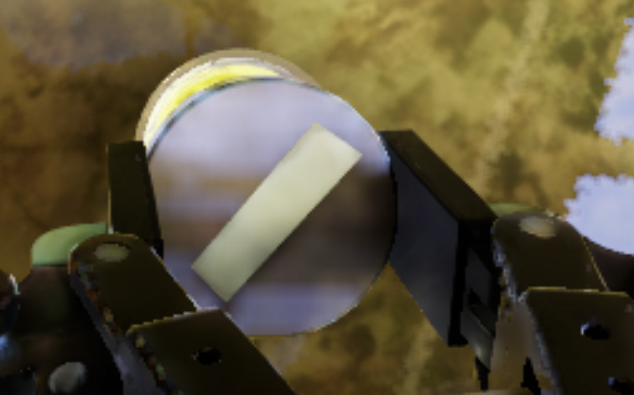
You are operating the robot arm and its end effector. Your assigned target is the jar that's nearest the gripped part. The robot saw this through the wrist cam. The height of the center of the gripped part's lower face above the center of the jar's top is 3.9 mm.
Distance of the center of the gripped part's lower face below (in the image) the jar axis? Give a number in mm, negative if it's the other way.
7.8
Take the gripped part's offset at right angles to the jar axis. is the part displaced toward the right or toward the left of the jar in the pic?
toward the right
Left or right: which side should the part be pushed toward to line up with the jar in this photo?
left
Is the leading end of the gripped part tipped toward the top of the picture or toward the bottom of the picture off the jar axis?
Up
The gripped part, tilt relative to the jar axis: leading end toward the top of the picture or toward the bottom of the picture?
Up
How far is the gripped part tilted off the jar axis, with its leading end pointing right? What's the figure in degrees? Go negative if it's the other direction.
-3
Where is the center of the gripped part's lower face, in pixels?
[259, 198]
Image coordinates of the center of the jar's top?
[243, 155]
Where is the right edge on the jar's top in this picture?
[349, 155]
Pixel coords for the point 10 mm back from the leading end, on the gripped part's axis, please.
[268, 205]
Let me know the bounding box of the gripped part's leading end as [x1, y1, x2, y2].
[135, 74, 383, 322]
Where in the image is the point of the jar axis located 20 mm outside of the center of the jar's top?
[253, 158]
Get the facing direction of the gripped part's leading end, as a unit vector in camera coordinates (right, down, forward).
[-0.01, 0.01, 1.00]
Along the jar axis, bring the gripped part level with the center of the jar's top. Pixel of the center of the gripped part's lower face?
[257, 196]
